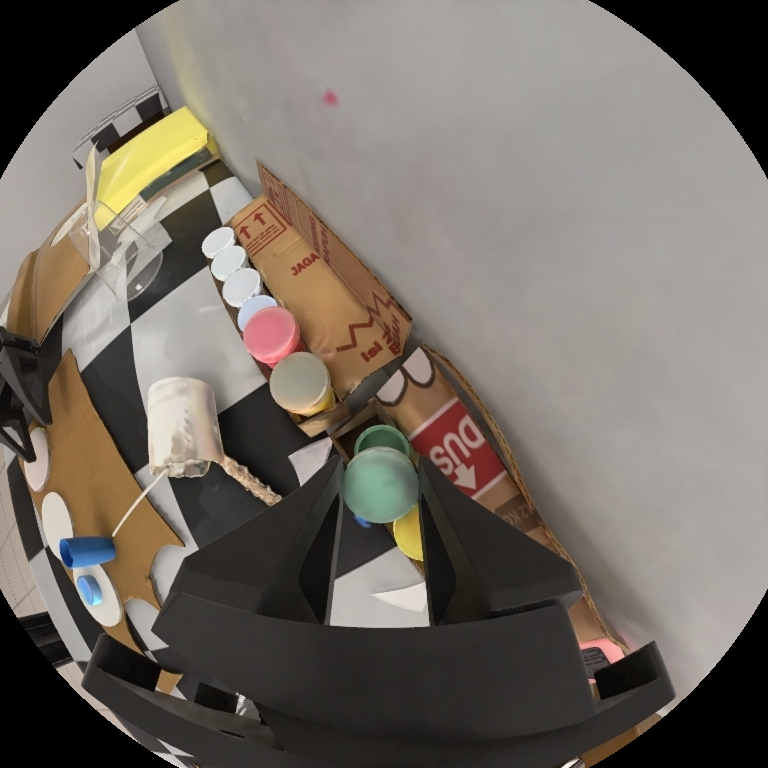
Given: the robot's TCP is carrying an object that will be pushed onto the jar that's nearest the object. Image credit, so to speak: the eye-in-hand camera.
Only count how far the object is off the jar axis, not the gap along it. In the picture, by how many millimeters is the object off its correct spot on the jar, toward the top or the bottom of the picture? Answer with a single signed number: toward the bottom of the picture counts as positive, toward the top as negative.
+13.5 mm
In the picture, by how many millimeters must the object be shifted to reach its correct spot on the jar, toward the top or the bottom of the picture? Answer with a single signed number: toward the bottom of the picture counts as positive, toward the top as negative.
-13.5 mm
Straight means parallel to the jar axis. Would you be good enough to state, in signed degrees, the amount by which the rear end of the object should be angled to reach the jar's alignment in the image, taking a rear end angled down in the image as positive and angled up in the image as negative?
-14°
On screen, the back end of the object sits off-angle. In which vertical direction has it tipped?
Down
